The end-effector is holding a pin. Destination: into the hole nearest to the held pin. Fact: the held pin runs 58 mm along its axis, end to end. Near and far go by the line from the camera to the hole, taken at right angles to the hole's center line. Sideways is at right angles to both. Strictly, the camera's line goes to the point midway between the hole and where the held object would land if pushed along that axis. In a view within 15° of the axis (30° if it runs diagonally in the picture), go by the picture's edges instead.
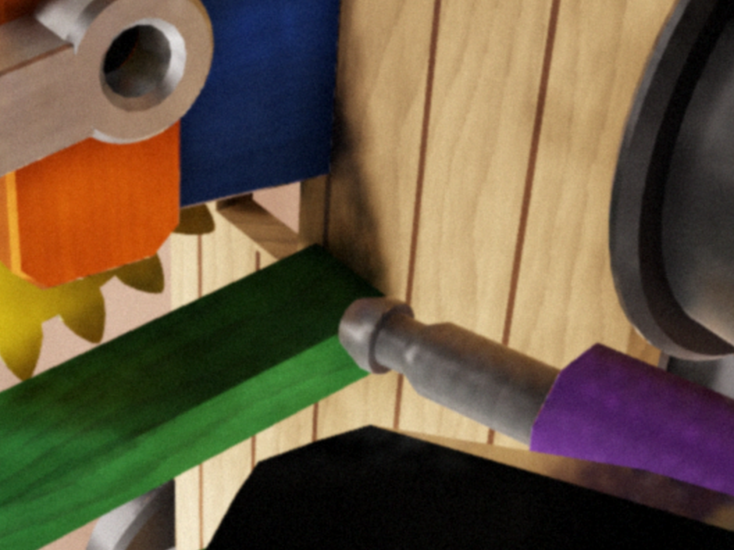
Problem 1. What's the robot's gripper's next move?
Tilt the pin's rear end 11° down in the image and 6° towards the camera, pivoting on its leading end. Shift the pin 0.006 m up in the image and 0.008 m towards the camera. Then push it straight in.
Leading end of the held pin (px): (354, 322)
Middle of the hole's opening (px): (142, 65)
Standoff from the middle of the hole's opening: 0.028 m
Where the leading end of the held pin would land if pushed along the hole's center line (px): (156, 169)
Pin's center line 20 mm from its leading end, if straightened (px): (532, 459)
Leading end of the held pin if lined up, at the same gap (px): (350, 212)
